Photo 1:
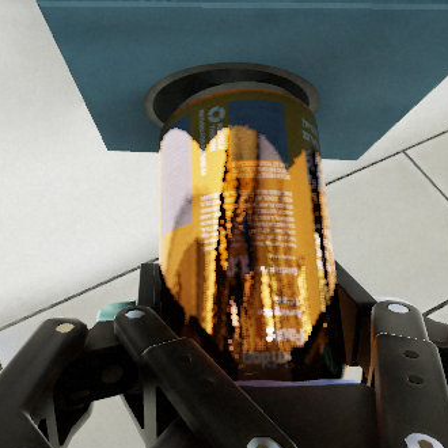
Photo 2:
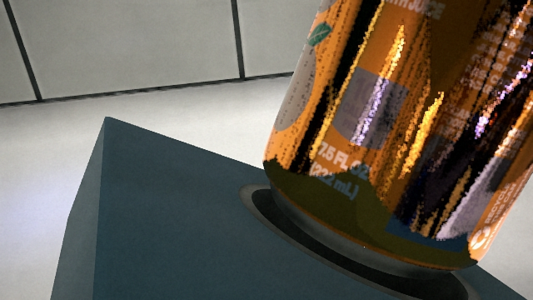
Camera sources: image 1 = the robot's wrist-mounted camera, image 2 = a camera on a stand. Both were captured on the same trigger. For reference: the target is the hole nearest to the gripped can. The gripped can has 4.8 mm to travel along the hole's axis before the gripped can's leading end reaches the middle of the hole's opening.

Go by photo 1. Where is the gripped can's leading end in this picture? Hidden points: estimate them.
(234, 121)
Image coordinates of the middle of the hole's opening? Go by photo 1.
(228, 110)
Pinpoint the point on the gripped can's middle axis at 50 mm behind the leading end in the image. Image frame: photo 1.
(242, 246)
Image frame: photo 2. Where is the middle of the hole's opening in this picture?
(356, 238)
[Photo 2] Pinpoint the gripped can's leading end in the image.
(358, 220)
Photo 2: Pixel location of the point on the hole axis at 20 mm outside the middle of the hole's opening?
(388, 168)
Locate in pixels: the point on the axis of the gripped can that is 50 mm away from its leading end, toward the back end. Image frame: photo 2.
(447, 31)
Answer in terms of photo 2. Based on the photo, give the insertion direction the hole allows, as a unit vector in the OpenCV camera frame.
[-0.39, 0.91, 0.14]
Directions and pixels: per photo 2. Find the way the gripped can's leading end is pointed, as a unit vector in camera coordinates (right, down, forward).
[-0.35, 0.89, 0.29]
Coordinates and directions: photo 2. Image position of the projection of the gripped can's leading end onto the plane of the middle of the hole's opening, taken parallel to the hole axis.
(350, 237)
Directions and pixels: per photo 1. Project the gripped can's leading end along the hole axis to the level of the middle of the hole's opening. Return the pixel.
(234, 109)
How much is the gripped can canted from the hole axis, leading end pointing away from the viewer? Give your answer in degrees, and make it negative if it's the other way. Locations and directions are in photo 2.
9
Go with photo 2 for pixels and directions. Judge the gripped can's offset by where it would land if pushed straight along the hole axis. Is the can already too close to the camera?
Yes
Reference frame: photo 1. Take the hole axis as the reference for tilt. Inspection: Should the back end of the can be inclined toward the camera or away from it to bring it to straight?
The back end should be inclined 8° away from the camera.
